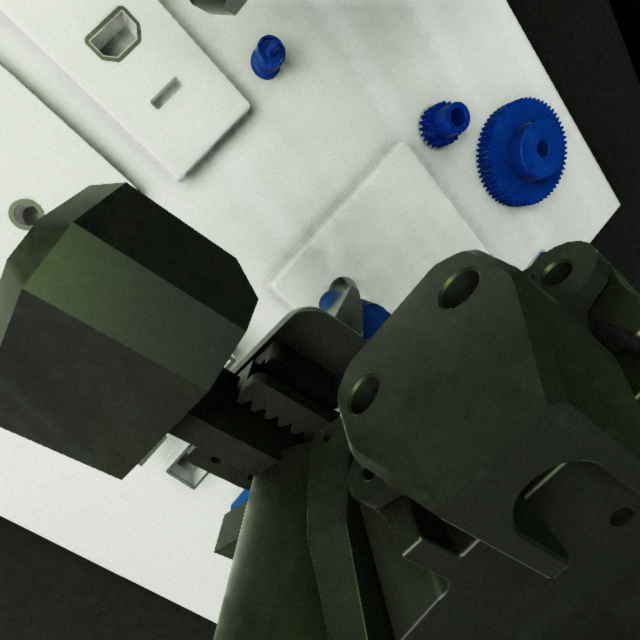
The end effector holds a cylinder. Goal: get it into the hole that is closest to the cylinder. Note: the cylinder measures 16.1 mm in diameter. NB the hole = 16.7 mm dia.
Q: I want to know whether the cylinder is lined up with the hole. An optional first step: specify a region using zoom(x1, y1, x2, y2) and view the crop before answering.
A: zoom(270, 230, 400, 360)
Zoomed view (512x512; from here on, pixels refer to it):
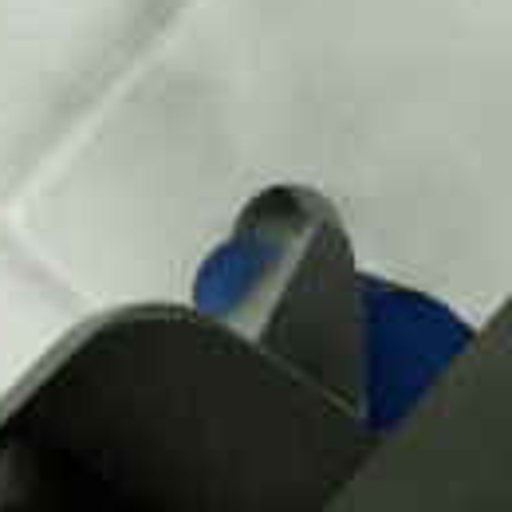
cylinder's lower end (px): (248, 294)
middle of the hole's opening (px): (289, 246)
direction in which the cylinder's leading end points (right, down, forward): [-0.30, -0.19, 0.94]
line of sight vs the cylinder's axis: 21°
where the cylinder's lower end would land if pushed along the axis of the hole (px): (236, 290)
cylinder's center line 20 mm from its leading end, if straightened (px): (308, 315)
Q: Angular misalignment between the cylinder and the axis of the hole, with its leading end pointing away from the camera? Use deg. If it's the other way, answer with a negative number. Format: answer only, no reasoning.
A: 2
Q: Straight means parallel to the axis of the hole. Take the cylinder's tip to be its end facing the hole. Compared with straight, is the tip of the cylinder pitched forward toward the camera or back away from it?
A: The tip is pitched back away from the camera.
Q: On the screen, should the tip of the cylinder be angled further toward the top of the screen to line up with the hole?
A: No
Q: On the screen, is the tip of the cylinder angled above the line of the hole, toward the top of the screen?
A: Yes
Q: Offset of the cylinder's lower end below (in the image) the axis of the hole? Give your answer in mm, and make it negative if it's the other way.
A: 7.8
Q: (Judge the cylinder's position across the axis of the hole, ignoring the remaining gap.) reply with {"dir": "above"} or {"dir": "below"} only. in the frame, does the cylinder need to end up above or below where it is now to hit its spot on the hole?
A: {"dir": "above"}
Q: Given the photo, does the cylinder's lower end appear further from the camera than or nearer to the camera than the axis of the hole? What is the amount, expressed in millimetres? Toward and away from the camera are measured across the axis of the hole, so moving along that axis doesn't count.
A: 5.5 mm nearer
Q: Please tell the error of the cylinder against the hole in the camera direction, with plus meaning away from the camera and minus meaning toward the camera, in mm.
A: -5.5 mm
